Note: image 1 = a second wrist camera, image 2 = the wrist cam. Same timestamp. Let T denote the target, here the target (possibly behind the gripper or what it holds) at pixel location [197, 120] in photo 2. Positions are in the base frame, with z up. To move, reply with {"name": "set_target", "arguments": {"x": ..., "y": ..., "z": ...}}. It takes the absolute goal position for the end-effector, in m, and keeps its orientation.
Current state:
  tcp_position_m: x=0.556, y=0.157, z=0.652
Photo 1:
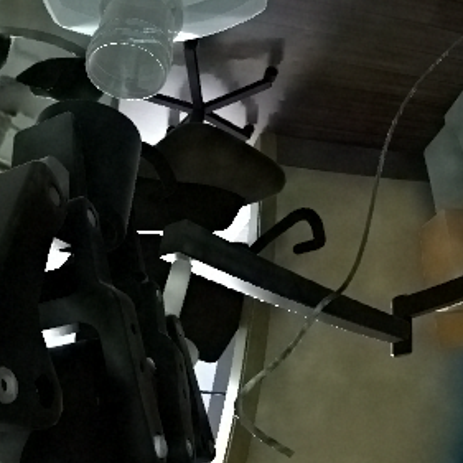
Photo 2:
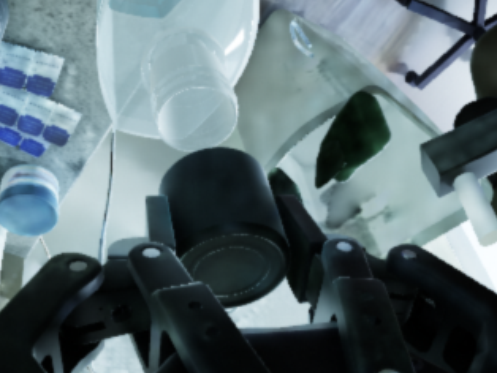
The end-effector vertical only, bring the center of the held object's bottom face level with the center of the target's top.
{"name": "set_target", "arguments": {"x": 0.556, "y": 0.157, "z": 0.622}}
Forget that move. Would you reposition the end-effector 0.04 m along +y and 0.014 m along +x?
{"name": "set_target", "arguments": {"x": 0.570, "y": 0.197, "z": 0.652}}
